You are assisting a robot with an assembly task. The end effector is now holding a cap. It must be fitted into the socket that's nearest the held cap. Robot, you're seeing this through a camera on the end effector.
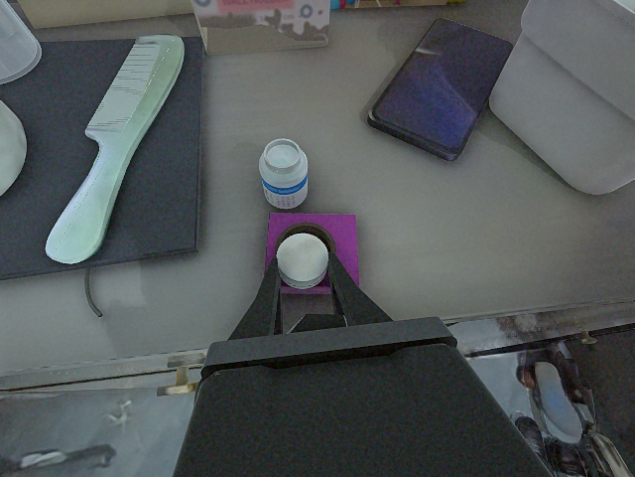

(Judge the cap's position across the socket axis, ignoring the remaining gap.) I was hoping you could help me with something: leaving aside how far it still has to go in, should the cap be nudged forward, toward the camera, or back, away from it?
back
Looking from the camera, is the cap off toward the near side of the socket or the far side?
Near side
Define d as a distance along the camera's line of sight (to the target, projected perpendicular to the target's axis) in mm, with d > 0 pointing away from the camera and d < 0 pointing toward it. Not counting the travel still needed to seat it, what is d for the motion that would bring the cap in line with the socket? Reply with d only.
11.2
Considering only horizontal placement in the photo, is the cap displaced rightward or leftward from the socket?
It's displaced leftward.
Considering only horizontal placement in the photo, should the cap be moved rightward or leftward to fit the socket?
It should be moved rightward.
